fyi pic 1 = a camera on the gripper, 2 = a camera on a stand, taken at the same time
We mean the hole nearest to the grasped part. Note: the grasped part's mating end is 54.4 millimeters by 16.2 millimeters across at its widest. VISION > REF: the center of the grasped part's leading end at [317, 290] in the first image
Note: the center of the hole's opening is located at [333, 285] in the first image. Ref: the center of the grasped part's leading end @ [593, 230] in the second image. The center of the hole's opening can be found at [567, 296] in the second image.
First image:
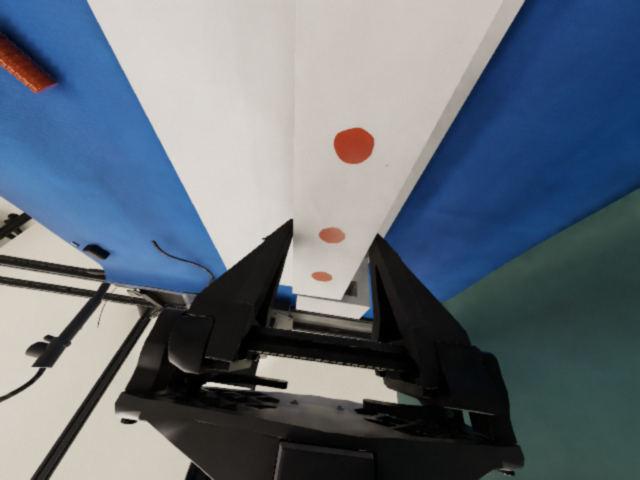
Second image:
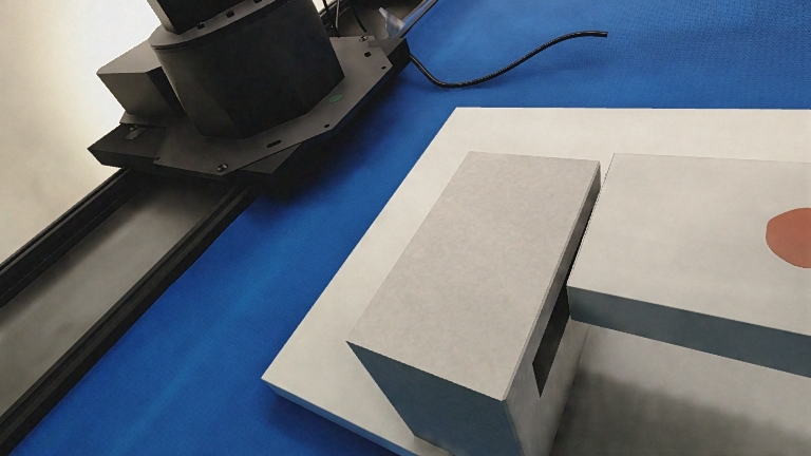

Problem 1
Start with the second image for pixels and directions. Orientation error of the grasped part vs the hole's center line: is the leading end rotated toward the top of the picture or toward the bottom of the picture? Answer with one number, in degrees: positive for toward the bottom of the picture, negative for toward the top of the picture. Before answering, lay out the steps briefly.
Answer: Leading end at [593, 230]
30 mm back along its center line: [712, 247]
If it were straight, that would be at [712, 248]
The difference has a component of 1.8 px toward the top of the picture
At about 3.77 px/mm, that's 1.8 / 3.77 = 0.5 mm
Its back end leans asin(0.5 / 30) = 1° that way, so its leading end points toward the bottom of the picture
=> 1

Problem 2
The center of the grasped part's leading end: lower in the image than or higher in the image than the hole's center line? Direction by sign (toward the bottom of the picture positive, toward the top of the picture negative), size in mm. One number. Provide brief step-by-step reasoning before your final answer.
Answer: Leading end at [593, 230], hole at [567, 296]
Gap along the axis ≈ 2.8 mm
Pushed straight in, it lands at [583, 228]
Its miss has a component of 69.3 px toward the top of the picture
Scale that way ≈ 3.32 px/mm
Offset = 69.3 / 3.32 = 20.9 mm
=> -20.9

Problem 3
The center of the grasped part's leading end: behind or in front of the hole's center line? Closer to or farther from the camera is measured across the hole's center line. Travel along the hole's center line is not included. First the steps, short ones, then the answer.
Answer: The second image: leading end at [593, 230], hole at [567, 296]
The first image: leading end at [317, 290], hole at [333, 285]
Let g be the gap along the axis, d the offset away from the second image's camera, and s the offset downward in the second image
s ≈ -20.9 mm
In the second image it looks 3.1 mm out along the axis: 0.98 g + 0.2 d + 0.02 s = 3.1
In the first image it looks -14.4 mm across the axis (right is positive): -0.82 d + 0.57 s = -14.4
Solving: g = 3.0 mm, d = 3.0 mm
=> Behind
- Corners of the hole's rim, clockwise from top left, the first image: [310, 274], [357, 281], [357, 296], [308, 289]
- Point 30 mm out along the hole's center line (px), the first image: [338, 273]
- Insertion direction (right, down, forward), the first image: [-0.13, 0.61, 0.78]
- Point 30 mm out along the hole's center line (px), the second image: [684, 324]
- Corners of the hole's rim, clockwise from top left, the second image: [592, 207], [593, 247], [540, 398], [532, 363]
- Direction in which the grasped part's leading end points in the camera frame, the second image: [-0.83, -0.14, 0.54]
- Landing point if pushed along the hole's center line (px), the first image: [317, 291]

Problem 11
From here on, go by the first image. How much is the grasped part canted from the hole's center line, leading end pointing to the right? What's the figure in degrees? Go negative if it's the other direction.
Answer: 1

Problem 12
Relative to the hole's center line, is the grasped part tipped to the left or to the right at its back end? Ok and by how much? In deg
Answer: 1° left

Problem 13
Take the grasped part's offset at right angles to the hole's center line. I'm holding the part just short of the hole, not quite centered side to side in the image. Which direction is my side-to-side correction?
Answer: Rightward.
